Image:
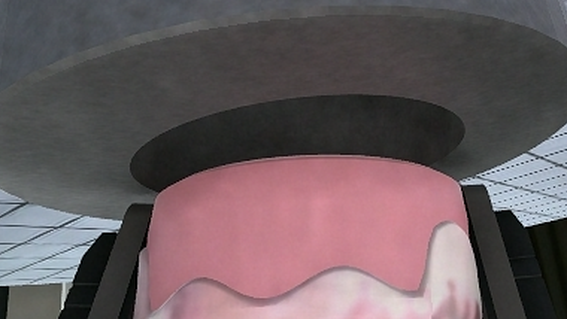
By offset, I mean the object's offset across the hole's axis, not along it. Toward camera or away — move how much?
5.0 mm toward the camera.

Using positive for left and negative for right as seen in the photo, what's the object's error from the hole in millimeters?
-0.7 mm

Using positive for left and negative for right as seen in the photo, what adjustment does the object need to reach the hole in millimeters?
+0.7 mm

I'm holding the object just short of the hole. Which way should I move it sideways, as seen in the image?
Left.

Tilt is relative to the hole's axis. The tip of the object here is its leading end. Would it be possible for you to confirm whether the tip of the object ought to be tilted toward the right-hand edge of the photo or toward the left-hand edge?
It ought to be tilted toward the left-hand edge.

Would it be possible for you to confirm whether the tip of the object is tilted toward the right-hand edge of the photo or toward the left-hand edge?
It is tilted toward the right-hand edge.

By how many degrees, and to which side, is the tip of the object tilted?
5.1° to the right
